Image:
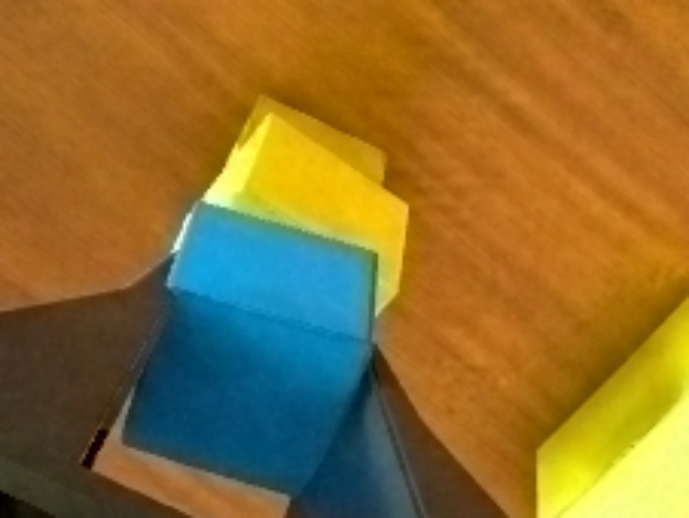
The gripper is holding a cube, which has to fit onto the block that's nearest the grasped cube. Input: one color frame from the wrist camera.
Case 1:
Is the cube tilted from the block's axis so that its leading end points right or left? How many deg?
2° left

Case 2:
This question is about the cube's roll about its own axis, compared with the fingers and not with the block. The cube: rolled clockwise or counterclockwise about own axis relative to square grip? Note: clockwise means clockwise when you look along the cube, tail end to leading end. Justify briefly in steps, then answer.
Across its leading end, its midline runs from [174, 272] to [352, 325]
Square in the fingers, that would run from [179, 259] to [346, 338]
So it's rolled about 10° counterclockwise
Answer: counterclockwise

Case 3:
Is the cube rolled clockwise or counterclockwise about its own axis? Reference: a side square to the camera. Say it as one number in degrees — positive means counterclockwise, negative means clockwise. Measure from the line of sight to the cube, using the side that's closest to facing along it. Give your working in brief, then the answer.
Across its leading end, its midline runs from [174, 272] to [352, 325]
Square to the camera, that would run from [173, 277] to [354, 320]
So it's rolled about 4° clockwise
Answer: -4

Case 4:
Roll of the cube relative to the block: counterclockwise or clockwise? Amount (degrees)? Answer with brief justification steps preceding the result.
Across its leading end, its midline runs from [174, 272] to [352, 325]
Matched to the block, that would run from [186, 249] to [339, 348]
So it's rolled about 19° counterclockwise
Answer: 19° counterclockwise

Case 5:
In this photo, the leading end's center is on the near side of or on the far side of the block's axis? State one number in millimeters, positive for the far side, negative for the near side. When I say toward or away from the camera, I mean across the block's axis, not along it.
-1.7

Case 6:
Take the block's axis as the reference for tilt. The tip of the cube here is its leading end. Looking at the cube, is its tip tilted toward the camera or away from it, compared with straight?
away

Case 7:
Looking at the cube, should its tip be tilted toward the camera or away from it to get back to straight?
toward

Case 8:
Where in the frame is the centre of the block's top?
[269, 300]

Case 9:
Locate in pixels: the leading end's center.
[263, 299]

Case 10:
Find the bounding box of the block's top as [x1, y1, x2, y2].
[145, 185, 401, 402]

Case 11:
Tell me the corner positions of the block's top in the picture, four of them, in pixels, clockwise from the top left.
[239, 185], [401, 292], [296, 402], [145, 304]

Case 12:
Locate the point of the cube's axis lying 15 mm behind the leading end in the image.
[252, 347]

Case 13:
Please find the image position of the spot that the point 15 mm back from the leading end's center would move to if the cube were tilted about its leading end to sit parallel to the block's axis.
[245, 355]

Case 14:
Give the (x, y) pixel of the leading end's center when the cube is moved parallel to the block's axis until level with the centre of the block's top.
[267, 289]

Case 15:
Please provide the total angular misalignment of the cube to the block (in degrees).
6
